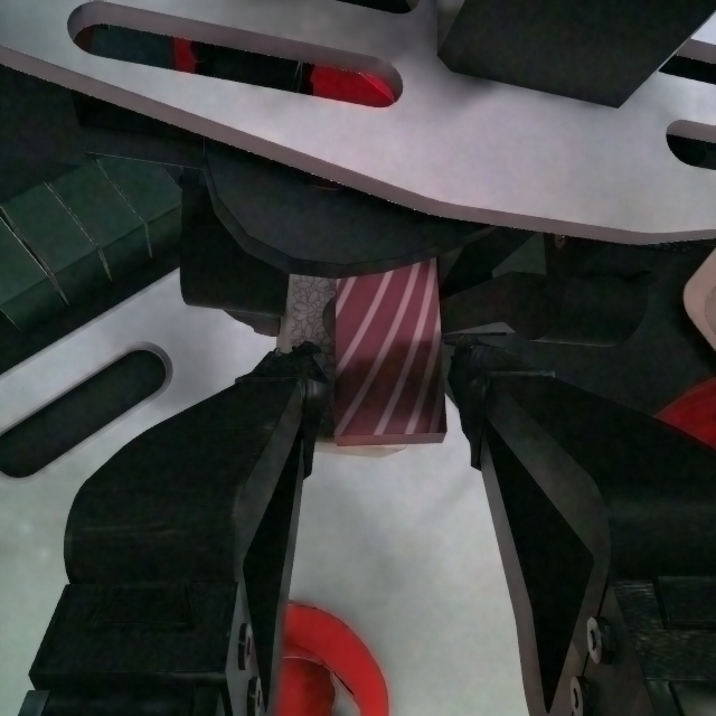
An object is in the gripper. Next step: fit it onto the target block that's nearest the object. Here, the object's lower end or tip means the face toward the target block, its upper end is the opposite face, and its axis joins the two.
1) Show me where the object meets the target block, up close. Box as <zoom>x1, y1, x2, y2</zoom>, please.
<zoom>150, 120, 540, 510</zoom>
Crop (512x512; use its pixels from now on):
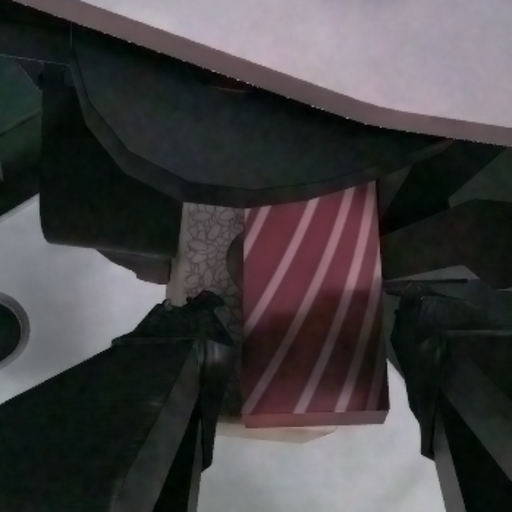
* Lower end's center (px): (311, 241)
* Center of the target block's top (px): (264, 259)
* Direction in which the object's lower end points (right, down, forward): [0.04, 0.40, 0.92]
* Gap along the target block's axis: 16.9 mm
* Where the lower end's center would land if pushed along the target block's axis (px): (289, 267)
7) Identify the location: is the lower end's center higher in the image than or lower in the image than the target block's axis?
Lower
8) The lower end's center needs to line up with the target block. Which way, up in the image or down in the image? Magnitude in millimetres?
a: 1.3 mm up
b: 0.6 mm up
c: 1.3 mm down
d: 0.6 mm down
a
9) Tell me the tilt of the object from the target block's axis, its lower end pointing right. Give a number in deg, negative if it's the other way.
15
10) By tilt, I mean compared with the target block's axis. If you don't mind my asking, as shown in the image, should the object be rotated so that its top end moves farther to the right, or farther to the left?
Its top end should move 15° farther to the right.
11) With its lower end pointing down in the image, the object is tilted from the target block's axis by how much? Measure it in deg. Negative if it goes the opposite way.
8
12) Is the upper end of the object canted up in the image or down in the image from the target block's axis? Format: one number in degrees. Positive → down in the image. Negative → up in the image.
-8
